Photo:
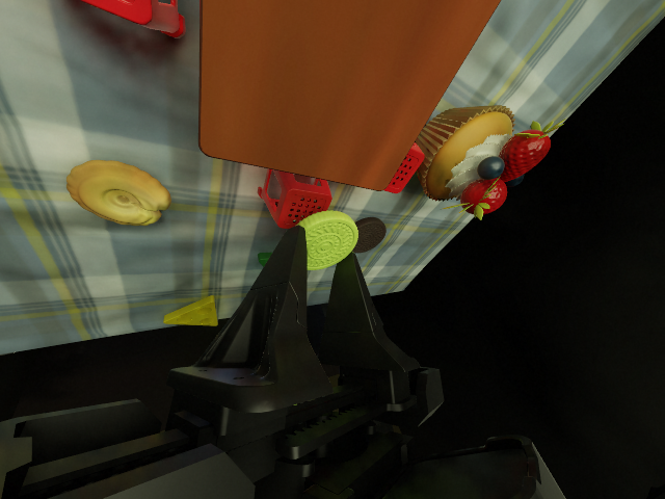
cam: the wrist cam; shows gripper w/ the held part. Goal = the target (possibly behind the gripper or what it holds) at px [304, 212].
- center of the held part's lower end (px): (321, 238)
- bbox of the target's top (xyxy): [275, 187, 335, 231]
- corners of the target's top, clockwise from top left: (288, 187), (335, 195), (318, 231), (275, 228)
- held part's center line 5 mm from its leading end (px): (323, 244)
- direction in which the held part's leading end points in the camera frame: [-0.35, -0.73, 0.59]
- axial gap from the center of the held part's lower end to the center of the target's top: 11.8 mm
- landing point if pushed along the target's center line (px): (315, 226)
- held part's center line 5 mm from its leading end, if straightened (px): (323, 244)
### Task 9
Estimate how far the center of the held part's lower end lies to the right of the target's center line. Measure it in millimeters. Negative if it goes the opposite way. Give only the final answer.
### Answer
2.6
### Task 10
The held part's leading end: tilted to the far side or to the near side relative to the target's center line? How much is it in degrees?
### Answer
0.5° to the near side
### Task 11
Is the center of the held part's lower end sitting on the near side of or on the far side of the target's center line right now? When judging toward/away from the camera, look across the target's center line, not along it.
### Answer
far side
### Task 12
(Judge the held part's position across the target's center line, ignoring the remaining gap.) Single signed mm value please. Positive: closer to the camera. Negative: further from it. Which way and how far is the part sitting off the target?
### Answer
-14.3
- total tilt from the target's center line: 0.8°
